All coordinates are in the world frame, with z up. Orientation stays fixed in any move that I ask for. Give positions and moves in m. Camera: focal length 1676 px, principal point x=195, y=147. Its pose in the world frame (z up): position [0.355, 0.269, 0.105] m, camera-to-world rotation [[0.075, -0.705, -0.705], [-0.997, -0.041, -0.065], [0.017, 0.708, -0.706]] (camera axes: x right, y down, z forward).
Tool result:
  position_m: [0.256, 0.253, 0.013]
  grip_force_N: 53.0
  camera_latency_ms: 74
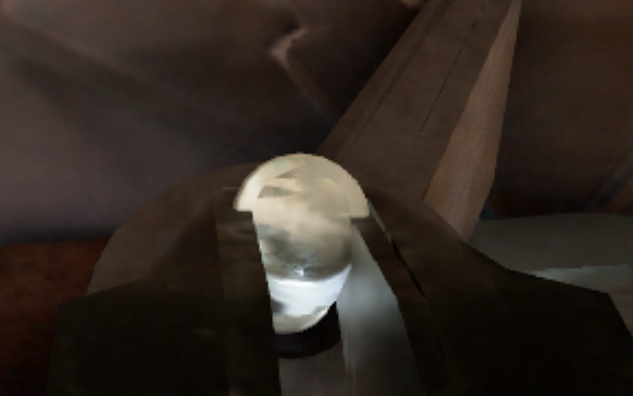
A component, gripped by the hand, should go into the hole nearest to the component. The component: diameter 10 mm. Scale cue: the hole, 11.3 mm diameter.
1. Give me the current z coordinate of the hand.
0.013 m
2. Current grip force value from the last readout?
53.0 N
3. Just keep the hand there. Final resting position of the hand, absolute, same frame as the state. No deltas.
[0.256, 0.253, 0.013]
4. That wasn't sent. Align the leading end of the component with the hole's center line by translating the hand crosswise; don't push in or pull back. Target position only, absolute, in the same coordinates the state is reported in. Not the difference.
[0.256, 0.252, 0.013]
